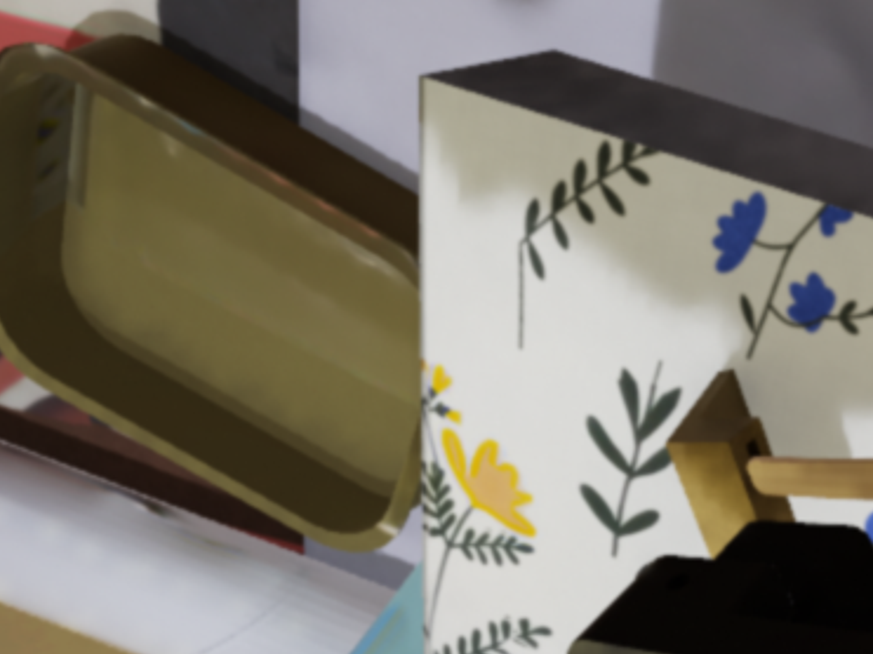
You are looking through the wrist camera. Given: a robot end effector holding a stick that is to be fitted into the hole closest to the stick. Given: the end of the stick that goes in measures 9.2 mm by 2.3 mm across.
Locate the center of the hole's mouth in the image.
(757, 460)
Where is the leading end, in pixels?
(753, 475)
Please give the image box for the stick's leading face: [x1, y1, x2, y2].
[743, 457, 762, 494]
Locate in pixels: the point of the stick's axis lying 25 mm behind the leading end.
(843, 476)
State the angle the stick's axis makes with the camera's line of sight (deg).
49°
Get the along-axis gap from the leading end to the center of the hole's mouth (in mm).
13.3 mm
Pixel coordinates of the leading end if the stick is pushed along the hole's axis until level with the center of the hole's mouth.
(710, 475)
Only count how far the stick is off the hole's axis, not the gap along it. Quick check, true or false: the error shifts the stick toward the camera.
True
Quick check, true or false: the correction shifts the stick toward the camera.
False
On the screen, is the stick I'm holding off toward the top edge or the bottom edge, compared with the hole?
bottom
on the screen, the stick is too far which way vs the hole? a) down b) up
a
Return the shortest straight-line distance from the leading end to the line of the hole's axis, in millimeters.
16.8 mm
